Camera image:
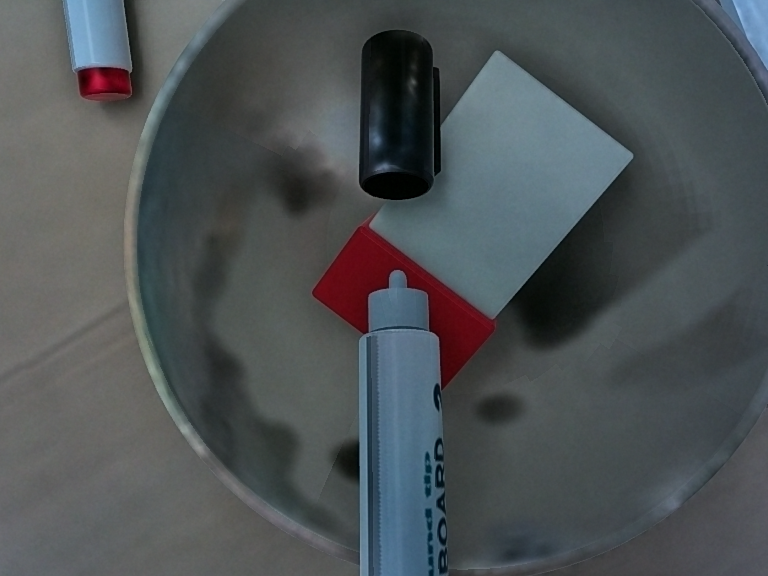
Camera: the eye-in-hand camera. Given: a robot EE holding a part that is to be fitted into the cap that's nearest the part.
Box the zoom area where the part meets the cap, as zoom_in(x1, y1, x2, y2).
zoom_in(140, 160, 520, 540)
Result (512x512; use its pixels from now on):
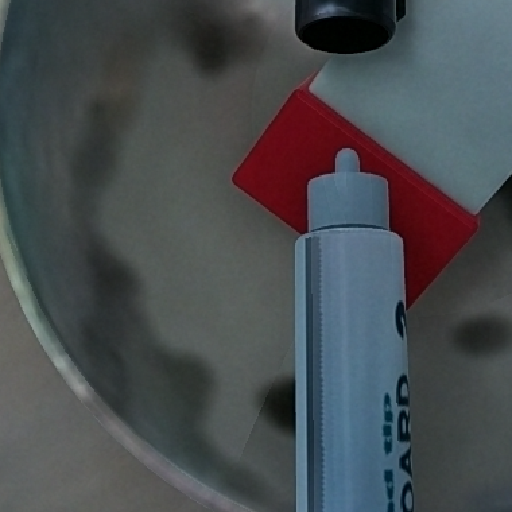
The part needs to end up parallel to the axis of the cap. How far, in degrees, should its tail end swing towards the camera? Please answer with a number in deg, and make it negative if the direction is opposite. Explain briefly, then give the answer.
If it were straight, the part would be seen about 73° from end-on
It's seen about 72° from end-on
Its tail end leans 73 - 72 = 1° closer to the camera, so its leading end points farther from the camera
So: -1
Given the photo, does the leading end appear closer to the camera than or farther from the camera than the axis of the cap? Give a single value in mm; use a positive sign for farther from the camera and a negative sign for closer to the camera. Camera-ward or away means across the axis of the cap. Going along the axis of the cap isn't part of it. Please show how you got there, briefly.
Leading end at x=346, y=148, cap at x=345, y=36
Gap along the axis ≈ 16.6 mm
Pushed straight in, it lands at x=347, y=41
Its miss has a component of 4.9 px farther from the camera
Scale that way ≈ 2.77 px/mm
Offset = 4.9 / 2.77 = 1.8 mm
So: 1.8
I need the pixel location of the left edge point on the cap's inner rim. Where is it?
x=301, y=36
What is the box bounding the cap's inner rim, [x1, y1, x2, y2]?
[302, 17, 388, 53]
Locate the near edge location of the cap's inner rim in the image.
x=345, y=17
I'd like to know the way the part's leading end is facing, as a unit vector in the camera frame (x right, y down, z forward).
[-0.02, -0.96, 0.29]
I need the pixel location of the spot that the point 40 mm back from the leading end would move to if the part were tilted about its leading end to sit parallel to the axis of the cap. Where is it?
x=345, y=439
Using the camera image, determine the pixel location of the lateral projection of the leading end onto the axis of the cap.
x=345, y=145
